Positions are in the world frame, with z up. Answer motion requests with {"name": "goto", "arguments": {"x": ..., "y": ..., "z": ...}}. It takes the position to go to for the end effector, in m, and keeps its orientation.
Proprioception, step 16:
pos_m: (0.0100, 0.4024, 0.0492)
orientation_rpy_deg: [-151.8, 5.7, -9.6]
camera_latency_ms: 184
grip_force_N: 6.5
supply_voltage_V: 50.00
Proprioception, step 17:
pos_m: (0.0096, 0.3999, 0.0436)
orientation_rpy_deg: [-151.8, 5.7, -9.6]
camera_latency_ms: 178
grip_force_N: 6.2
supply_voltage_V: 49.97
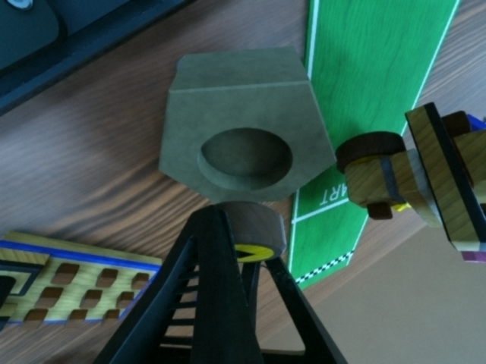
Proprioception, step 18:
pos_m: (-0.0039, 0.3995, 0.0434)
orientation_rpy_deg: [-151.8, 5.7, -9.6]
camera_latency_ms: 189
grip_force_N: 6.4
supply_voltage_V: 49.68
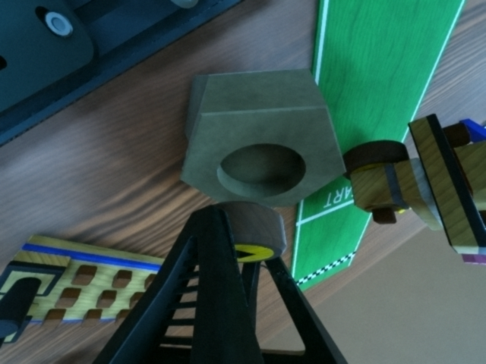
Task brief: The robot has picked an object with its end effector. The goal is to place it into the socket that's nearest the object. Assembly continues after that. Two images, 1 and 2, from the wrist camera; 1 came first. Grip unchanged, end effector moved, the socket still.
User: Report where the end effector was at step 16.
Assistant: (0.0100, 0.4024, 0.0492)

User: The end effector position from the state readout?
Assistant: (-0.0039, 0.3995, 0.0434)
